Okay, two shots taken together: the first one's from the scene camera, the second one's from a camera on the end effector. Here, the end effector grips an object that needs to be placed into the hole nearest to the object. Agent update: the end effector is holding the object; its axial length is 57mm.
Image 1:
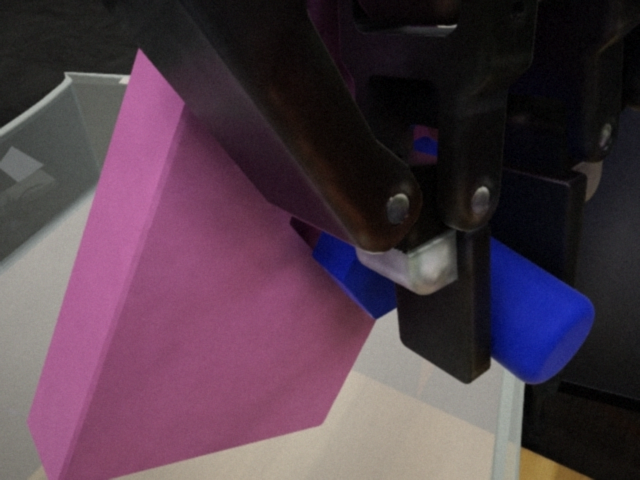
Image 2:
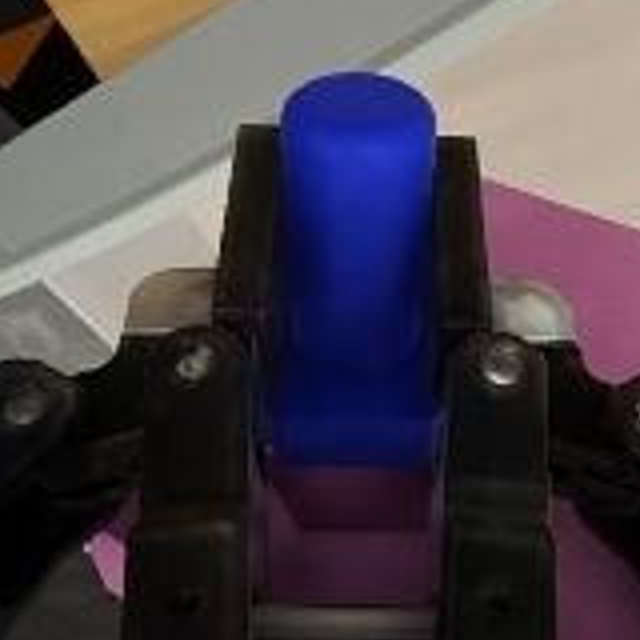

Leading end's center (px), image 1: (384, 218)
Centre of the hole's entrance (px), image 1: (370, 187)
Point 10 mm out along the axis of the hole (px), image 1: (396, 205)
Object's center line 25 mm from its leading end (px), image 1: (452, 267)
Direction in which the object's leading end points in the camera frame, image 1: [-0.60, -0.50, 0.62]
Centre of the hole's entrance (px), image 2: (376, 427)
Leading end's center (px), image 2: (355, 377)
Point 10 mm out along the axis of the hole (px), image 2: (378, 391)
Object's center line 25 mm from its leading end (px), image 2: (357, 276)
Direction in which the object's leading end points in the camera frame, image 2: [-0.05, 0.71, 0.71]
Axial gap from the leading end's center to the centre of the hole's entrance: 2 mm
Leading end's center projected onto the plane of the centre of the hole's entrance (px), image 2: (355, 384)
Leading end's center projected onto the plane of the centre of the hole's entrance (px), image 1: (379, 215)
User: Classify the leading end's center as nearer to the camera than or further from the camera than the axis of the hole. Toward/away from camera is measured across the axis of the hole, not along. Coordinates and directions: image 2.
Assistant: Further
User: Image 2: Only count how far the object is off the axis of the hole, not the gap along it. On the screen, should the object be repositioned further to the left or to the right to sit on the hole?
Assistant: It should be repositioned further to the right.
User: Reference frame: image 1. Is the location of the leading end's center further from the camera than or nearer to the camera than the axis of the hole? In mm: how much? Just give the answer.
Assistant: Further, 11 mm
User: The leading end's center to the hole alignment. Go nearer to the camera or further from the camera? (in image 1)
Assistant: Nearer
